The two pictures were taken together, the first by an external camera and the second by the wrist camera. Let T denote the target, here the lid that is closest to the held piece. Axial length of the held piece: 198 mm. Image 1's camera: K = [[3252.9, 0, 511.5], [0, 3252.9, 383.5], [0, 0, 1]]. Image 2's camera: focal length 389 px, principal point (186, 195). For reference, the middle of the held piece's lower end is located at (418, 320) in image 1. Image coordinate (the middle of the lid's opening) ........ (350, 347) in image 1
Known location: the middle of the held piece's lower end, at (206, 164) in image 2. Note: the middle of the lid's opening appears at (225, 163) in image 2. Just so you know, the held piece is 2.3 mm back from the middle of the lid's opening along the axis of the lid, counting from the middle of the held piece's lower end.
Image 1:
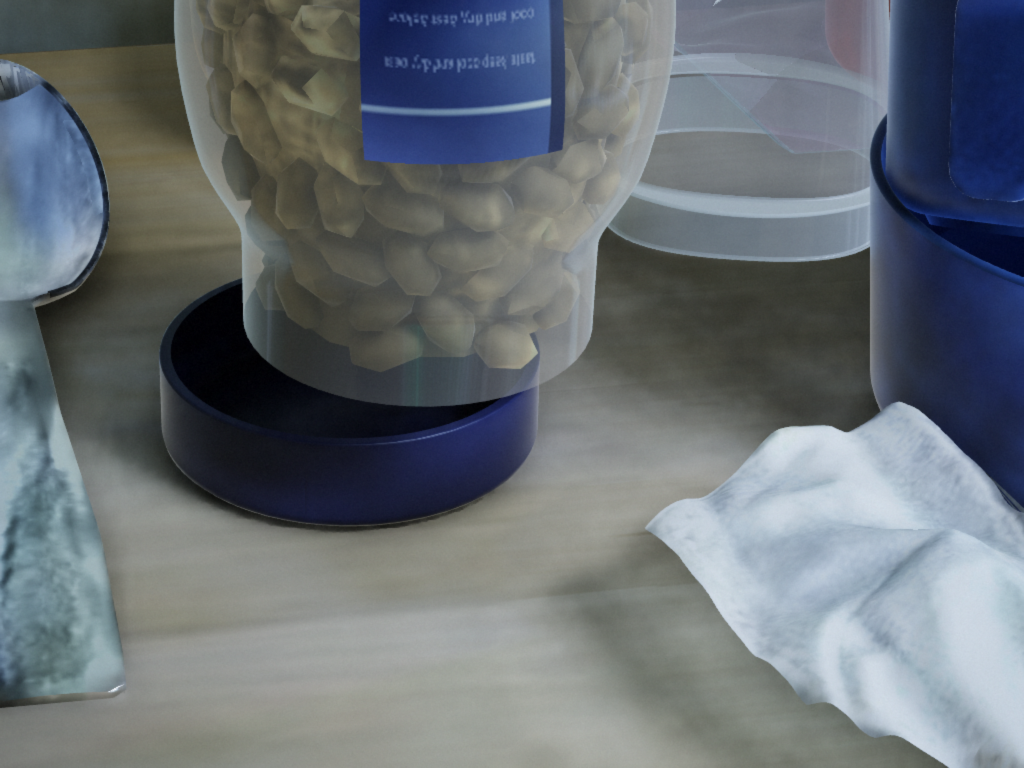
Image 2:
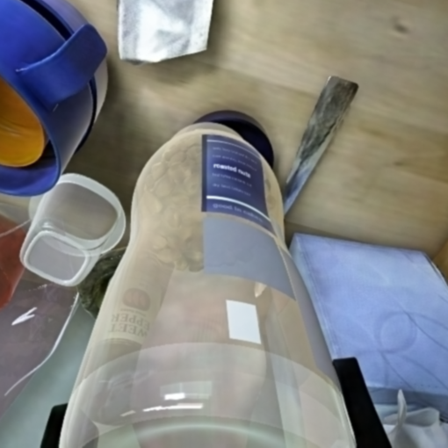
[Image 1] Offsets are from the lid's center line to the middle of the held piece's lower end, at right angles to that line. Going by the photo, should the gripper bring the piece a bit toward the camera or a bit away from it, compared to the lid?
A bit toward the camera, 5.8 mm.
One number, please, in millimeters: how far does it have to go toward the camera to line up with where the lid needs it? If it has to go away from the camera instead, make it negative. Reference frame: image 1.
+5.8 mm
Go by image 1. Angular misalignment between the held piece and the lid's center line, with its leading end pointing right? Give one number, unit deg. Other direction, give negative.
0
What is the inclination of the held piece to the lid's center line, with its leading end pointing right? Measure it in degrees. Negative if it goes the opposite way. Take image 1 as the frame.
0
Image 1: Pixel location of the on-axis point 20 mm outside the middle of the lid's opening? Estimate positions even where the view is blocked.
(349, 245)
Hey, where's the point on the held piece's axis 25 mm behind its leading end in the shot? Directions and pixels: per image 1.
(419, 192)
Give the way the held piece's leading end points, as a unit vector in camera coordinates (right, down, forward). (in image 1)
[-0.02, 0.87, 0.49]
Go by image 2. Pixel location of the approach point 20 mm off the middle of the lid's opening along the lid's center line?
(227, 176)
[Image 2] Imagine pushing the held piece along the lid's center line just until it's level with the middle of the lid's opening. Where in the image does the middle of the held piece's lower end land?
(206, 162)
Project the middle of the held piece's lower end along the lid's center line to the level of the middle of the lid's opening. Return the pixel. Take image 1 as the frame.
(418, 332)
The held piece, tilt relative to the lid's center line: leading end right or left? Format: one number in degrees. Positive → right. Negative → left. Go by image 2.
0
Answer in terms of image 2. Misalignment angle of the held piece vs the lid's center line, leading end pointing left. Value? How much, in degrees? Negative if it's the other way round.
0
